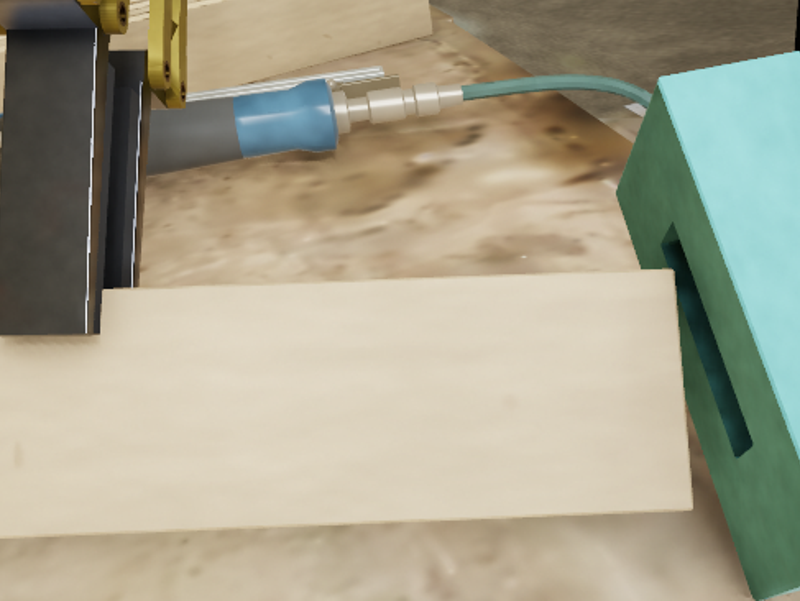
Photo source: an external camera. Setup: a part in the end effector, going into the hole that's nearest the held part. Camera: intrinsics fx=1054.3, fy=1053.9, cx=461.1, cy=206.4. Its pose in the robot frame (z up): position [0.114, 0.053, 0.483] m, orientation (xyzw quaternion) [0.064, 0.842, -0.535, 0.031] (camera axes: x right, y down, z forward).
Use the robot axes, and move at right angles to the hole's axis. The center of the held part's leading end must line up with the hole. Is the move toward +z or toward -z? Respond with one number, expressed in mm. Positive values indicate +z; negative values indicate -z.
10.0
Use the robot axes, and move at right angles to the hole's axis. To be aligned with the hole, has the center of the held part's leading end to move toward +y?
no
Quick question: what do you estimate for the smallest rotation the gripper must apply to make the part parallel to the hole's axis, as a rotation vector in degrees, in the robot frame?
[-1, 6, 10]
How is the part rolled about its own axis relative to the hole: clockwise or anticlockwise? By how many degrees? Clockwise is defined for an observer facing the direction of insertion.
clockwise, 13 degrees
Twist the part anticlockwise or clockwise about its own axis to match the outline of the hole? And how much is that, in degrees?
anticlockwise, 13 degrees
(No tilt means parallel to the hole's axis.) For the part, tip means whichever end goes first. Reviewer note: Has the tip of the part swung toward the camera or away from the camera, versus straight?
The tip has swung 5° toward the camera.
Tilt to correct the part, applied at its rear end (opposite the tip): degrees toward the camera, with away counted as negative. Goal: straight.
5°
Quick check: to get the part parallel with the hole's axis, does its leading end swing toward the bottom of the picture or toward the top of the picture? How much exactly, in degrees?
up, 10 degrees
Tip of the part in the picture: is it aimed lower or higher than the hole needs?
lower
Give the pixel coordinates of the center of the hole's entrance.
[703, 337]
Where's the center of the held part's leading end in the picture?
[677, 387]
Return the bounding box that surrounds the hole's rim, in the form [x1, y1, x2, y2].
[660, 220, 753, 459]
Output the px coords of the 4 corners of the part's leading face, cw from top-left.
[663, 276], [674, 268], [694, 510], [681, 506]
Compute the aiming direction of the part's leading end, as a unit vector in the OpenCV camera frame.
[1.00, -0.03, 0.02]
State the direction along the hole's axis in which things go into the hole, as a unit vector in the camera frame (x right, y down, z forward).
[0.97, -0.19, 0.14]
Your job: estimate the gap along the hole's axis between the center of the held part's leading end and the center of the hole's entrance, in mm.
8.7 mm
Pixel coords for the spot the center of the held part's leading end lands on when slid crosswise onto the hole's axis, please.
[670, 345]
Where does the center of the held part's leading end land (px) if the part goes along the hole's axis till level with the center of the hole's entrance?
[711, 380]
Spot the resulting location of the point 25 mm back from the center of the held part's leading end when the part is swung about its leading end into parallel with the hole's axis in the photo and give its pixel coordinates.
[580, 410]
